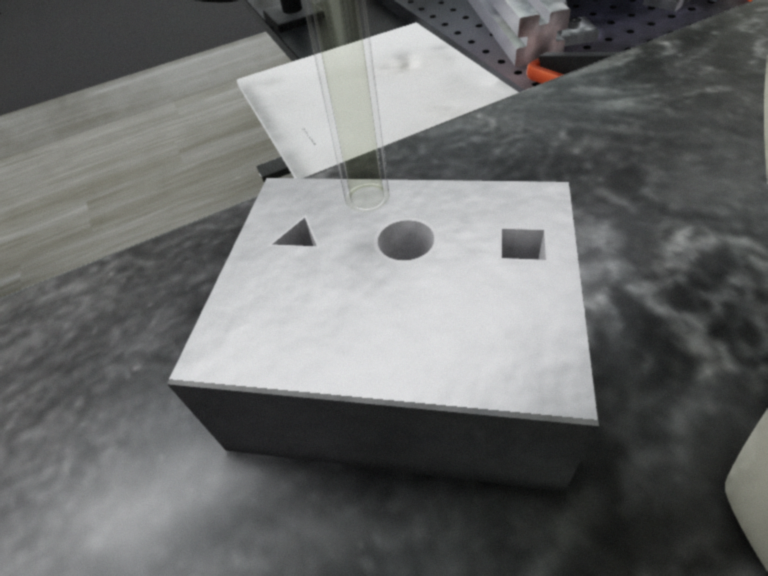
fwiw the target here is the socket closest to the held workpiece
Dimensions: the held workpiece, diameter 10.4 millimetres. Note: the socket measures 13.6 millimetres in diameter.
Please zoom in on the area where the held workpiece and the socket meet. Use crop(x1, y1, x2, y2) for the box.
crop(230, 50, 520, 340)
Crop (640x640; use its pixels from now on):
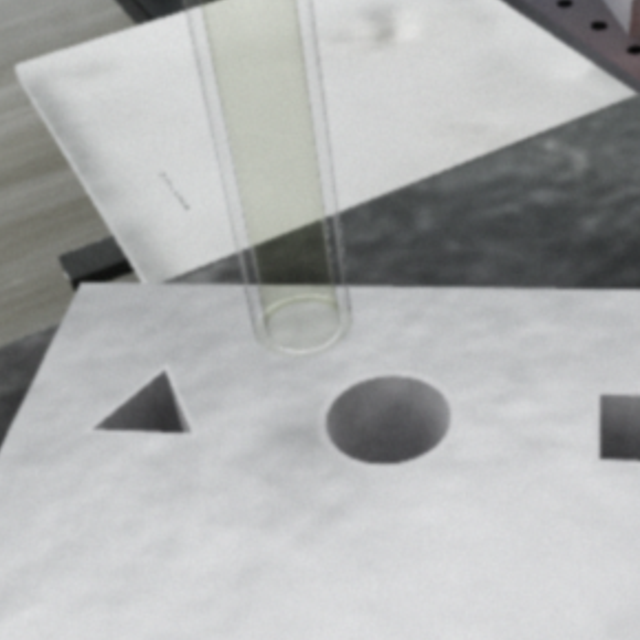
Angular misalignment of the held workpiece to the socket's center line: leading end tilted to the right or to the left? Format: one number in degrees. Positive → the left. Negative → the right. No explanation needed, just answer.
0
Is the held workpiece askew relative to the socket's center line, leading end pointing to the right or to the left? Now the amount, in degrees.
0°
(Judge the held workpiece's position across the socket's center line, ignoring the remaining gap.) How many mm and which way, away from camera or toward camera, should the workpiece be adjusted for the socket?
5 mm toward the camera.
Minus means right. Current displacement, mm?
8 mm
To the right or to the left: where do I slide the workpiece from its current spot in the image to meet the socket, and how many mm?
To the right, 8 mm
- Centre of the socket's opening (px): (388, 418)
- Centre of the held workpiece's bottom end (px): (303, 326)
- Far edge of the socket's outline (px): (381, 376)
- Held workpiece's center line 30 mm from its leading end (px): (256, 50)
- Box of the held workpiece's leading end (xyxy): [254, 295, 352, 359]
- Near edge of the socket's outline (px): (395, 463)
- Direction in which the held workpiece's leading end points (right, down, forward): [0.11, 0.64, 0.76]
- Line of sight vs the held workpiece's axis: 51°
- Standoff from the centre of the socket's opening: 10 mm
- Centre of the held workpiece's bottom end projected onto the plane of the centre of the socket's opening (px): (314, 394)
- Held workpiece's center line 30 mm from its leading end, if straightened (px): (257, 50)
